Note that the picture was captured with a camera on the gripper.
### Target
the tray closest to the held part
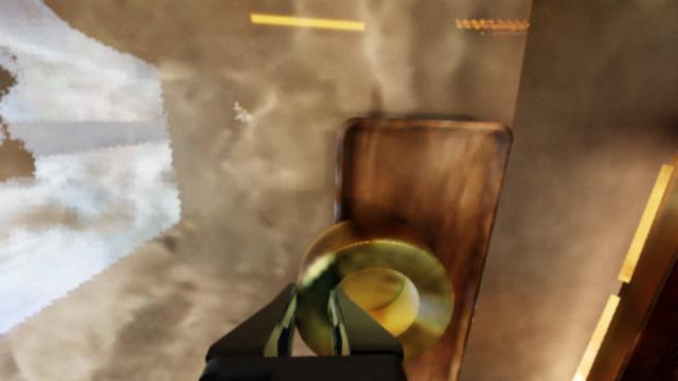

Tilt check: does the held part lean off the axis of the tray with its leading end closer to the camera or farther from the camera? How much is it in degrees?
1.5° closer

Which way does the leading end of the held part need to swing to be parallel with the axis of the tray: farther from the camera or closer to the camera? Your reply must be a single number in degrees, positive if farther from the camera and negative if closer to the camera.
1.5

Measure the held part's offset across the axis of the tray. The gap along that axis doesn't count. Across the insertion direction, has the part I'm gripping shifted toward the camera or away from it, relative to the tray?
It has shifted toward the camera.

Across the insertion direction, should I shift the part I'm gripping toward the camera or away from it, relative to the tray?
I should shift it away from the camera.

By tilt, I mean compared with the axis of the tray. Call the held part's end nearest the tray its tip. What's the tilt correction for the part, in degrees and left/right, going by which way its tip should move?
3.1° right

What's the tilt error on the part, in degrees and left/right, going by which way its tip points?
3.1° left
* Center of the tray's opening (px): (406,284)
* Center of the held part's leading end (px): (366,277)
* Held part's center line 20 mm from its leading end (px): (371,296)
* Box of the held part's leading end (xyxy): [299, 215, 432, 330]
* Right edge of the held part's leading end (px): (431,259)
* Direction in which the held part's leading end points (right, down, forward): [-0.05, -0.29, 0.96]
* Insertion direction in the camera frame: [0.01, -0.28, 0.96]
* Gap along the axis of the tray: 7.7 mm
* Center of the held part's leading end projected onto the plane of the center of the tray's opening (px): (365,271)
